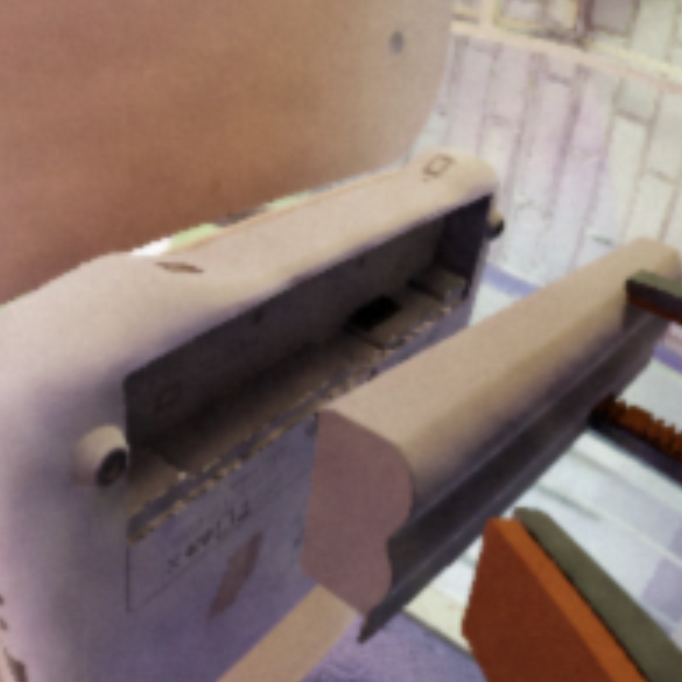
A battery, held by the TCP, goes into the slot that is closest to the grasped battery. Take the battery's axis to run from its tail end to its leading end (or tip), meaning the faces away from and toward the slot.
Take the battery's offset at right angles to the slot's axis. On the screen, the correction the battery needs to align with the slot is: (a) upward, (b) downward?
(b) downward
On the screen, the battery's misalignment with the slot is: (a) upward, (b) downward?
(a) upward
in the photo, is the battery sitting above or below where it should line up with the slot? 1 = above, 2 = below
1
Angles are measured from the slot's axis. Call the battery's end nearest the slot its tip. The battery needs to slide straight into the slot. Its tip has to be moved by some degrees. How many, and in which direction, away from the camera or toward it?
7 degrees, toward the camera.
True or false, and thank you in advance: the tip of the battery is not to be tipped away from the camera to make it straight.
True
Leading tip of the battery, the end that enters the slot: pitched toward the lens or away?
Away
